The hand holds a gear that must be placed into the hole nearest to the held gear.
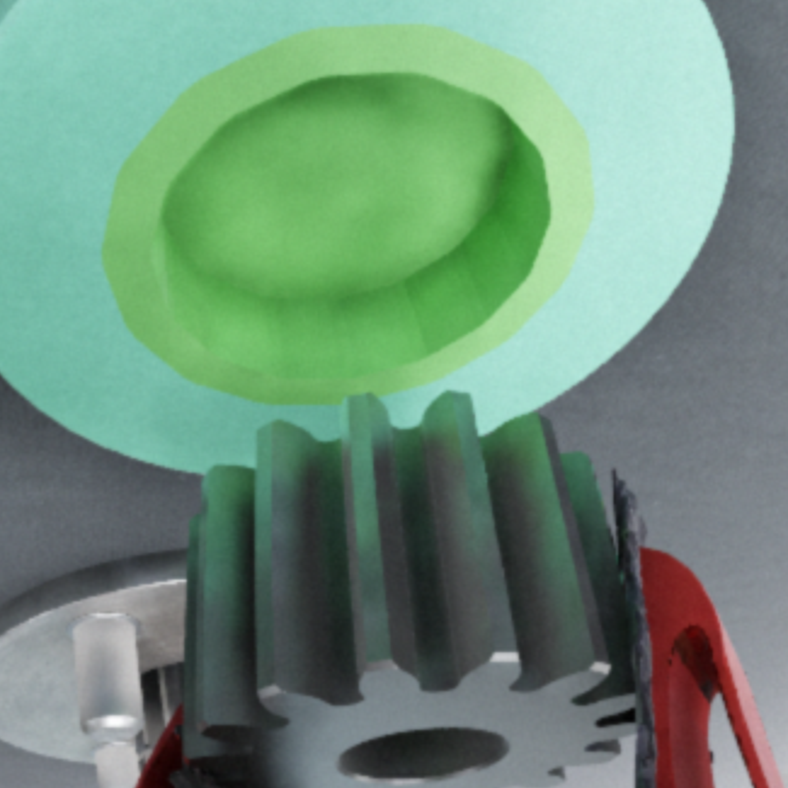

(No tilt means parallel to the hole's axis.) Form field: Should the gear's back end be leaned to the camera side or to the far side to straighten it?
The back end should be leaned 5° to the far side.
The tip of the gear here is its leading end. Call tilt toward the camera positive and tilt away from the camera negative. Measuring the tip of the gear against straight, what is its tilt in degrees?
-5°
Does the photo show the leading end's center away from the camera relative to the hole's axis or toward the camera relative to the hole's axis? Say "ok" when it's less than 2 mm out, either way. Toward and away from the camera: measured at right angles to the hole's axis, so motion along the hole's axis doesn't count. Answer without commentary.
Away
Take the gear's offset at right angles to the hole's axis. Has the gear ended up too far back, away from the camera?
Yes
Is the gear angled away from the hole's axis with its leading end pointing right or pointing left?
Right
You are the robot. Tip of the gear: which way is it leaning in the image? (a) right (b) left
a
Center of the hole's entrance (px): [356, 247]
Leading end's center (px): [396, 525]
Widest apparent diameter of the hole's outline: 402 px
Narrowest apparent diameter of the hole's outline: 296 px
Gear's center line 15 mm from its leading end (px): [410, 656]
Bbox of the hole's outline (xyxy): [153, 72, 549, 378]
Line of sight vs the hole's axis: 43°
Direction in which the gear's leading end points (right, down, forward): [-0.14, -0.80, 0.59]
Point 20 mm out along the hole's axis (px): [392, 379]
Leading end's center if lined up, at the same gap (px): [414, 458]
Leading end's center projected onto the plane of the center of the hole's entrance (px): [345, 319]
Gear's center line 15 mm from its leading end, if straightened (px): [430, 657]
